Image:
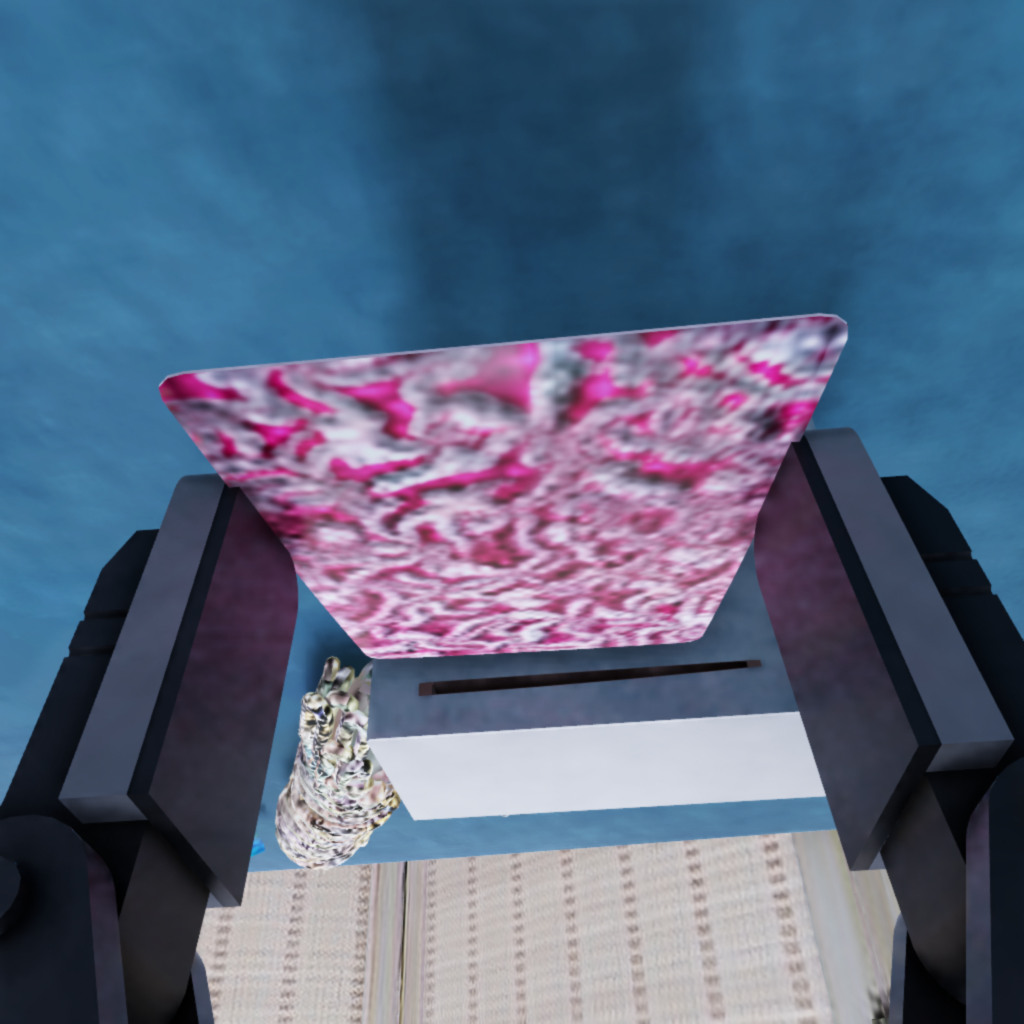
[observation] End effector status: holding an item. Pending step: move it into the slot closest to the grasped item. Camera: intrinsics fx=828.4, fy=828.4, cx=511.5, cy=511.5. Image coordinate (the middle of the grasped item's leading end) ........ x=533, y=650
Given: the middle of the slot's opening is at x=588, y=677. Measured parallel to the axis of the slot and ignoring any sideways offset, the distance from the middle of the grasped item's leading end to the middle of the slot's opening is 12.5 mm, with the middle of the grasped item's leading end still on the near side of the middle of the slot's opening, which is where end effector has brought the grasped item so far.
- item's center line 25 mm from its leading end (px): x=528, y=601
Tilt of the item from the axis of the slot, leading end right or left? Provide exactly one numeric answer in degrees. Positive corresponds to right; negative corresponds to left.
-2
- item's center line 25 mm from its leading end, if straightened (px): x=521, y=570
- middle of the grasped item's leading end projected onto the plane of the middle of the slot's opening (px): x=538, y=682
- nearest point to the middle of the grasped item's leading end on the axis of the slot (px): x=586, y=644
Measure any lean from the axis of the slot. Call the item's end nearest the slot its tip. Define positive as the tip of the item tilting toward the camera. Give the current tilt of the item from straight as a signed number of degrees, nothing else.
-12
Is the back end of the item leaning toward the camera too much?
Yes
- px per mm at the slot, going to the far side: 5.0
